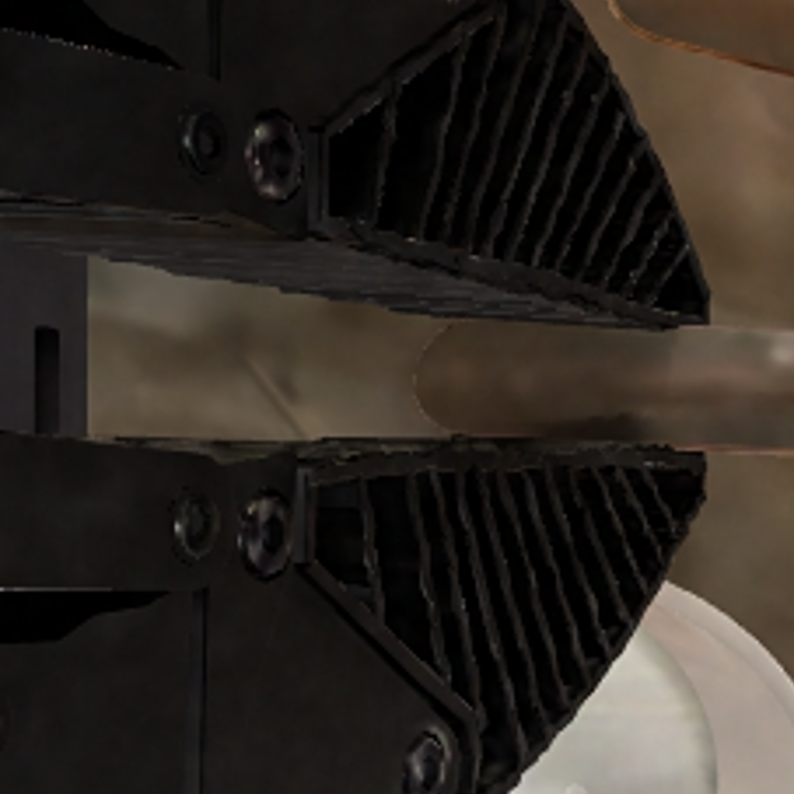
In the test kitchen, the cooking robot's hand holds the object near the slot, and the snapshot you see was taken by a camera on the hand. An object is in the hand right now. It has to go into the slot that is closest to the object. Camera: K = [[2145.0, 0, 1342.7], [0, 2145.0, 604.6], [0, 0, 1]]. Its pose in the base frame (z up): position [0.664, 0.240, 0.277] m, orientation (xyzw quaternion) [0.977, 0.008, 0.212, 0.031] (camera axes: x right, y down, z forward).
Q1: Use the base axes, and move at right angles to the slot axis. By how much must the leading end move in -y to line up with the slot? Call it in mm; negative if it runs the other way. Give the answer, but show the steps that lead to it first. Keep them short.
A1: Move down in the image ≈ 2.5 mm, along [0.02, -1.00, -0.03]
Move away from the camera ≈ -0.4 mm, along [0.50, 0.03, -0.87]
y: 2.5 × -1.0 + -0.4 × 0.03 = -2.5 mm
Final answer: 2.5
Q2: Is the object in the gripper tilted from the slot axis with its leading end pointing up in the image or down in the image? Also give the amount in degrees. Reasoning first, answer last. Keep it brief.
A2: Leading end at [418, 376]
20 mm back along its center line: [636, 385]
If it were straight, that would be at [638, 381]
The difference has a component of 4.0 px down in the image
At about 11.6 px/mm, that's 4.0 / 11.6 = 0.3 mm
Its tail end leans asin(0.3 / 20) = 1° that way, so its leading end points up in the image
Final answer: up, 1°
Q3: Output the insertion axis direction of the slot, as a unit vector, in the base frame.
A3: [-0.87, 0.00, -0.50]
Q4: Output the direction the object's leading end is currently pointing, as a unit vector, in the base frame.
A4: [-0.86, 0.02, -0.51]
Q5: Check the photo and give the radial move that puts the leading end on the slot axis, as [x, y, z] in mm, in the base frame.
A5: [-0.2, -2.5, 0.3]
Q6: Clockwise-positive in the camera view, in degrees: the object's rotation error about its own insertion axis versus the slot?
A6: 11°
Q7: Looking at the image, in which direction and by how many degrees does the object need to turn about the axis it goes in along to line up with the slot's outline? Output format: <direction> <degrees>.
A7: counterclockwise 11
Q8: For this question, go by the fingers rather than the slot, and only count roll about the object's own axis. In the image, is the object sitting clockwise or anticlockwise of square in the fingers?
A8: clockwise
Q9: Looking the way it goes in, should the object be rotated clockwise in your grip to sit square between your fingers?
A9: No
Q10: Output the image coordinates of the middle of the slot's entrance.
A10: [46, 394]
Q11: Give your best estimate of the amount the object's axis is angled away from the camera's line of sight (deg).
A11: 60°
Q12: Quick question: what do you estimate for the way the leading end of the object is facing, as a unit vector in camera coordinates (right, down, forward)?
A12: [-0.99, -0.05, 0.11]
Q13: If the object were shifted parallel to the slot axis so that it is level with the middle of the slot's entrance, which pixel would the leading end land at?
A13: [49, 366]
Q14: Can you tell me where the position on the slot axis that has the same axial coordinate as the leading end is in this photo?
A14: [416, 404]
